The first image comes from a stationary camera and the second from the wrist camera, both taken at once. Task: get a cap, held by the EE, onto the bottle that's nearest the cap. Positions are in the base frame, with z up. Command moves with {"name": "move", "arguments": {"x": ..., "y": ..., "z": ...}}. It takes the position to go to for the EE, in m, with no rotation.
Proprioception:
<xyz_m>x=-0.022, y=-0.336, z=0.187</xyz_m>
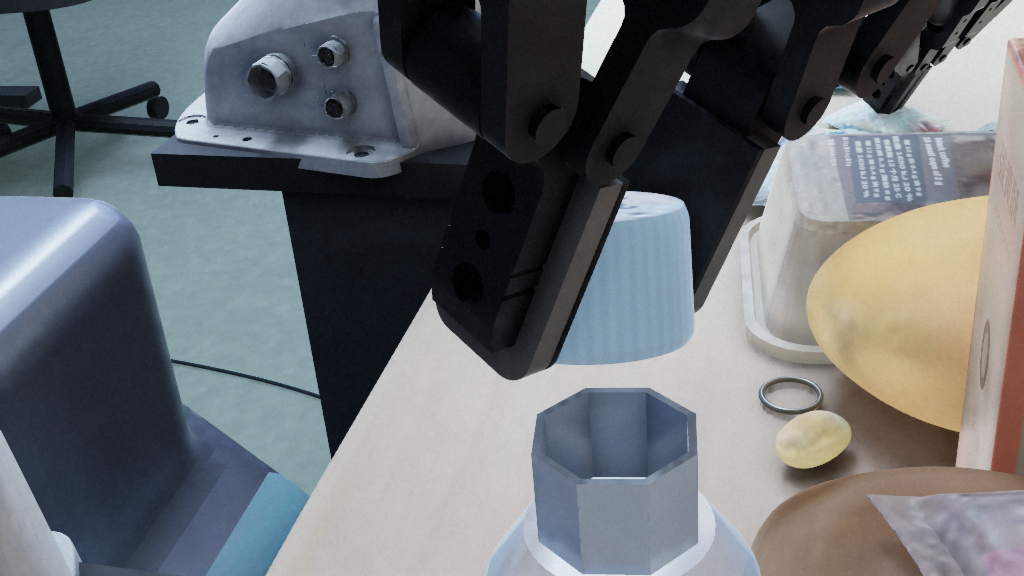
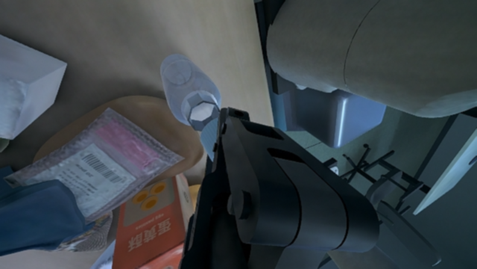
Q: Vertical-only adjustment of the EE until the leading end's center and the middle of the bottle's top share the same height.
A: {"name": "move", "arguments": {"x": -0.022, "y": -0.336, "z": 0.176}}
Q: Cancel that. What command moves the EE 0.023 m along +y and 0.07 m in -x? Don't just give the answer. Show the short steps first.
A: Now at x=-0.022, y=-0.336, z=0.187
Move by x=-0.070, y=0.023, z=0.000
x: -0.022 - 0.070 = -0.092
y: -0.336 + 0.023 = -0.313
z: 0.187 + 0.000 = 0.187
Final answer: {"name": "move", "arguments": {"x": -0.092, "y": -0.313, "z": 0.187}}
